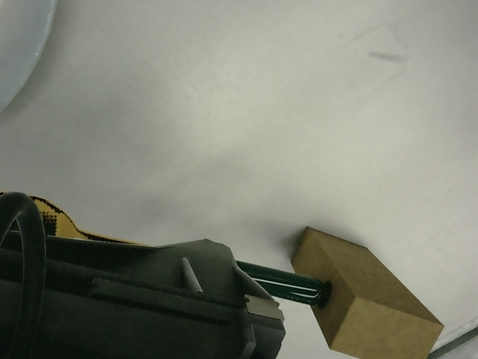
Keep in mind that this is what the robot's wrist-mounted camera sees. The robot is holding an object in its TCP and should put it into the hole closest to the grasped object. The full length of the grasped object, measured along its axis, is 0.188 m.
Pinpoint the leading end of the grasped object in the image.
(323, 294)
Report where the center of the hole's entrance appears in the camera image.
(324, 295)
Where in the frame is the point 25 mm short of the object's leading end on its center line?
(279, 283)
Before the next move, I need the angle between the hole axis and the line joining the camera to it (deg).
64
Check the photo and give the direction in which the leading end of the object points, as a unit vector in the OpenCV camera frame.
[0.94, 0.28, 0.20]
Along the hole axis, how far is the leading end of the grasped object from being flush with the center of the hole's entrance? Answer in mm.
1 mm
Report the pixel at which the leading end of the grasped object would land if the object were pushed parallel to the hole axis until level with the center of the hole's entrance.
(324, 294)
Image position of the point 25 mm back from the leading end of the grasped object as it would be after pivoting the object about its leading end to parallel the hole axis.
(279, 279)
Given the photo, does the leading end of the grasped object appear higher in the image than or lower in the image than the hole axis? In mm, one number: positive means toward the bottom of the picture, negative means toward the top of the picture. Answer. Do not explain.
0
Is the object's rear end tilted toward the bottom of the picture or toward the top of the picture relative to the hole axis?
down
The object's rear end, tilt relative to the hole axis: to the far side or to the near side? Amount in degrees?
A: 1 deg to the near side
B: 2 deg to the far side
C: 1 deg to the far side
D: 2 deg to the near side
D
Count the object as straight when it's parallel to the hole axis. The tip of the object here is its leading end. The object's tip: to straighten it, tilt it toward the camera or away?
Toward, by 2°.
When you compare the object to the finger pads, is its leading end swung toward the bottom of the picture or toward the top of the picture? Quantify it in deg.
1 deg up
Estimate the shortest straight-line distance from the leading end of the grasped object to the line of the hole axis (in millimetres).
0
